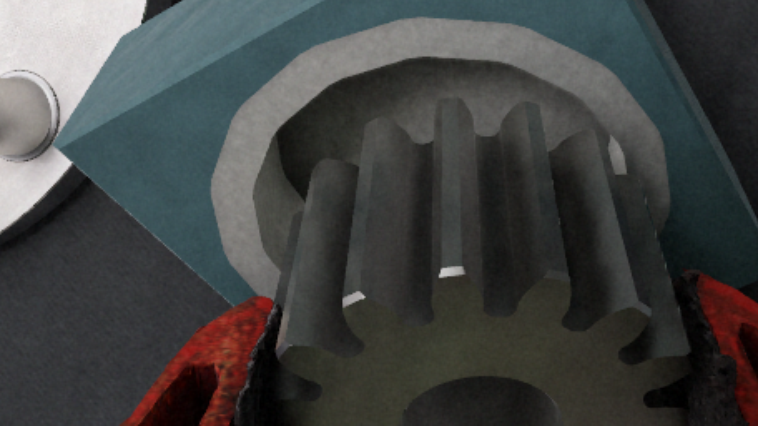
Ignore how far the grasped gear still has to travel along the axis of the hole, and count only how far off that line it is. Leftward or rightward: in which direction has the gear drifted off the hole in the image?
Rightward

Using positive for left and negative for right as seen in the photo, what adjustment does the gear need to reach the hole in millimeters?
+3 mm
